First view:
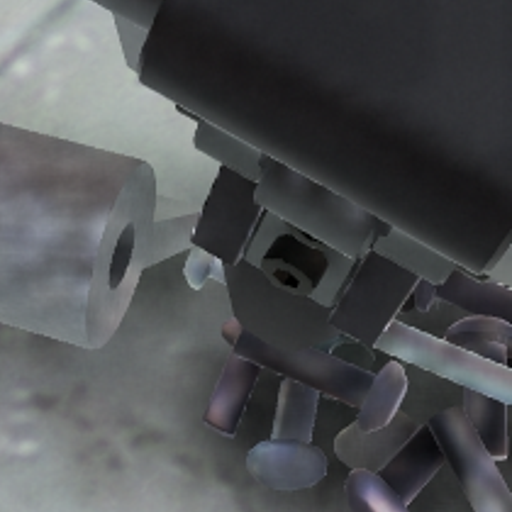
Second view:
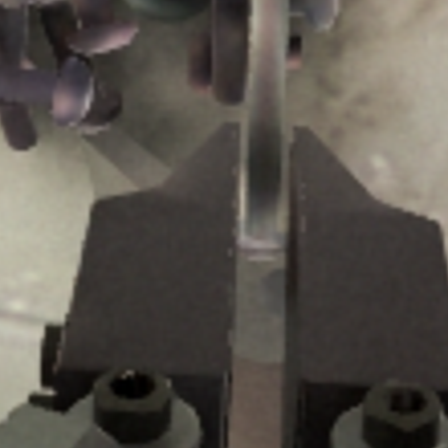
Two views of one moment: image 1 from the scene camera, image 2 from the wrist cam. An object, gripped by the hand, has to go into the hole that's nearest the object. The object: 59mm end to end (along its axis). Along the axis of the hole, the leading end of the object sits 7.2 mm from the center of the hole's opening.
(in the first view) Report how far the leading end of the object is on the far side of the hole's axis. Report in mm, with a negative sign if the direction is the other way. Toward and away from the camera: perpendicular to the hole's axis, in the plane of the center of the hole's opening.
1.2
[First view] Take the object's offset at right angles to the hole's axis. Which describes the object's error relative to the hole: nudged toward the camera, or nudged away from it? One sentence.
It's nudged away from the camera.
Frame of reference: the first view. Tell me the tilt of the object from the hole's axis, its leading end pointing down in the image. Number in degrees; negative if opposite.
-7.5
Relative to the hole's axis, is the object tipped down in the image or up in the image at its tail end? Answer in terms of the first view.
down
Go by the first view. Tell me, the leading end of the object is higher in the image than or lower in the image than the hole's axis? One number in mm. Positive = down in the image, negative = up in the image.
-2.5
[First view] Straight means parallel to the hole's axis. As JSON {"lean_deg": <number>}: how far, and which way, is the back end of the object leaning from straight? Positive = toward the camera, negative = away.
{"lean_deg": 2.0}
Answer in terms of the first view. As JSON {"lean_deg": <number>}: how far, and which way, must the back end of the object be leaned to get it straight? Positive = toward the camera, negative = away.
{"lean_deg": -2.0}
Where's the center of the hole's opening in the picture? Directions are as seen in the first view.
[121, 256]
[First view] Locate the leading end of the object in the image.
[190, 252]
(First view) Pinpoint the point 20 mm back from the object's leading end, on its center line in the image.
[356, 322]
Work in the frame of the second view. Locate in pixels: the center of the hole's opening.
[289, 291]
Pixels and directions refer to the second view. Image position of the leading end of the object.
[259, 249]
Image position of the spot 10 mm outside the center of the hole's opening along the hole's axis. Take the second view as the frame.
[281, 228]
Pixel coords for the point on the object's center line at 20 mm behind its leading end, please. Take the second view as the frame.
[264, 106]
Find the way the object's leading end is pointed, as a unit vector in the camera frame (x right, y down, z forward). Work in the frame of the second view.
[-0.06, 0.78, 0.63]
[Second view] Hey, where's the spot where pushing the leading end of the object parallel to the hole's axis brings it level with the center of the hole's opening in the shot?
[266, 294]
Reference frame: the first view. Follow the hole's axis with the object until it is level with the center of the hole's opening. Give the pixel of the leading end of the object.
[130, 235]
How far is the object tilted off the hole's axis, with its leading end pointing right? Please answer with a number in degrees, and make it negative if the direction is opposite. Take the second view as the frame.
-7.7
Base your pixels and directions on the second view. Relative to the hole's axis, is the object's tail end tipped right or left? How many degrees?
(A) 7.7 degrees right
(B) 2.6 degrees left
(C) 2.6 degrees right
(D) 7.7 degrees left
A
